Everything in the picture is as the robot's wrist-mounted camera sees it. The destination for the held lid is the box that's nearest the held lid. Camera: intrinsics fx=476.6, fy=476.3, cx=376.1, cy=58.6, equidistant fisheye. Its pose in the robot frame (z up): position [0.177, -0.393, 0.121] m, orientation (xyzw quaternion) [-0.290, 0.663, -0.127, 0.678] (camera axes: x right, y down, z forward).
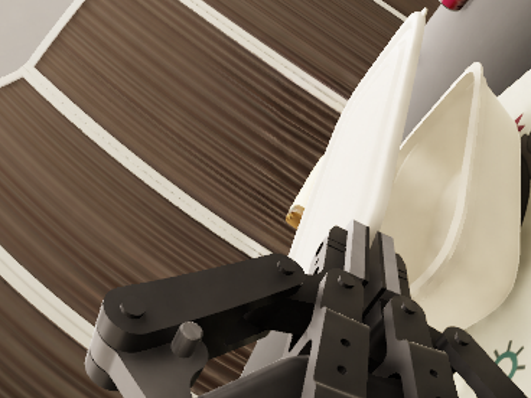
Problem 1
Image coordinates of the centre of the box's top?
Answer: (408, 190)

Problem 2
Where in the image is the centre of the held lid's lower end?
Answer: (356, 161)

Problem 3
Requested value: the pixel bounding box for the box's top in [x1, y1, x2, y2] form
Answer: [321, 63, 480, 345]

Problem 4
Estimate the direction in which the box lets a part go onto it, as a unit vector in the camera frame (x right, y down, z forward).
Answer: [0.83, 0.56, 0.05]

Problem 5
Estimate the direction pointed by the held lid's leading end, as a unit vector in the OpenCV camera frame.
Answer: [0.86, 0.48, 0.15]

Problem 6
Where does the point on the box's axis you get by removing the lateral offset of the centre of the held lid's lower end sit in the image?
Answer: (358, 158)

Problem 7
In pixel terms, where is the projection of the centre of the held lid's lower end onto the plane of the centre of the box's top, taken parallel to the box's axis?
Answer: (406, 193)

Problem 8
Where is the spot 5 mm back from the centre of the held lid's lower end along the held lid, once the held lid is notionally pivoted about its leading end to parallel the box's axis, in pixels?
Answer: (349, 156)

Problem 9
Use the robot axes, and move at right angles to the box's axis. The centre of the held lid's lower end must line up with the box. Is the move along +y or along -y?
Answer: -y

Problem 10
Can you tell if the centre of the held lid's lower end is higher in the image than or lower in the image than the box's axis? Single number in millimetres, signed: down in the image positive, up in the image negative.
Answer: 2

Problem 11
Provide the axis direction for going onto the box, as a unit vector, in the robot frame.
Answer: [0.00, 0.00, -1.00]

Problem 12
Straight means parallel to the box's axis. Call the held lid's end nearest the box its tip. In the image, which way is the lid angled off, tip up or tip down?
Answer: Tip up

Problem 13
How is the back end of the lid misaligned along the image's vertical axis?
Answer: Tilted down

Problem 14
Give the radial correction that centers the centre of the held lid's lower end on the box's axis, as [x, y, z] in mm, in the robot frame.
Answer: [0.8, -2.0, 0.0]

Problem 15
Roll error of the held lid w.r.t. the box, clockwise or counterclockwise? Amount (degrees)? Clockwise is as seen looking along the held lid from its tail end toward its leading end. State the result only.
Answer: Clockwise, 8°

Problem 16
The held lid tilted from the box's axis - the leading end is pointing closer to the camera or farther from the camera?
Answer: Farther
